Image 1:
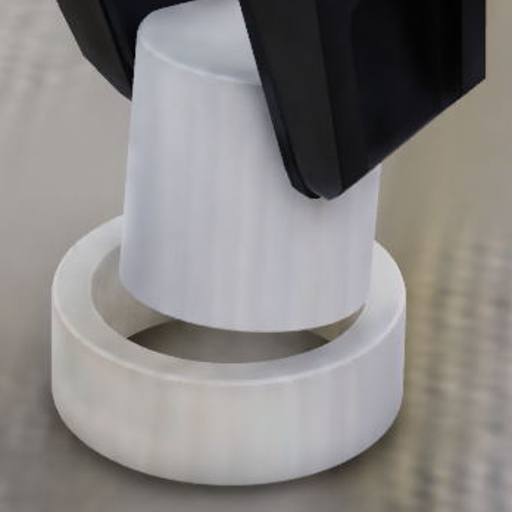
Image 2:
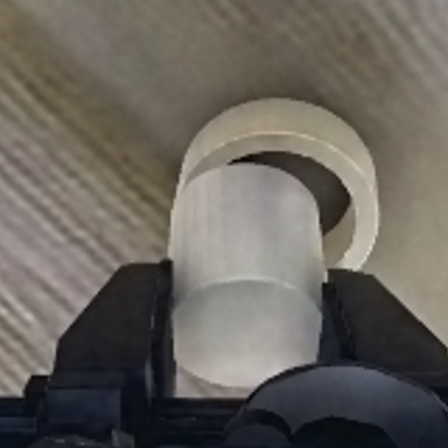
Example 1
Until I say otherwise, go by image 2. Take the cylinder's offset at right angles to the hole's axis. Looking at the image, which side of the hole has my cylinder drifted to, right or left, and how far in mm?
Left, 6.1 mm
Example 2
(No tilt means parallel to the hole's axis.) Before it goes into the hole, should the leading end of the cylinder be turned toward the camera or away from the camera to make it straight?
away
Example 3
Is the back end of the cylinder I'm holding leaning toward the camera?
No.
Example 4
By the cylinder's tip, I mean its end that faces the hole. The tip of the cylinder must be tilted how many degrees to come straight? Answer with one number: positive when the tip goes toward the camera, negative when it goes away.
-9°
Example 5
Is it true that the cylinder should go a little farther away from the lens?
Yes
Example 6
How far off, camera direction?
2.9 mm too close to the camera.
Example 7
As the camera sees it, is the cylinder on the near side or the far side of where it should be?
the near side
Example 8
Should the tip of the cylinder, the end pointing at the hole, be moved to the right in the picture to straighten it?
Yes
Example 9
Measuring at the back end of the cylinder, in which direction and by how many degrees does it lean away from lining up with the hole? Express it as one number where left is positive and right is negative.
-5°
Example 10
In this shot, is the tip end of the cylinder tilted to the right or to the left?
It's tilted to the left.
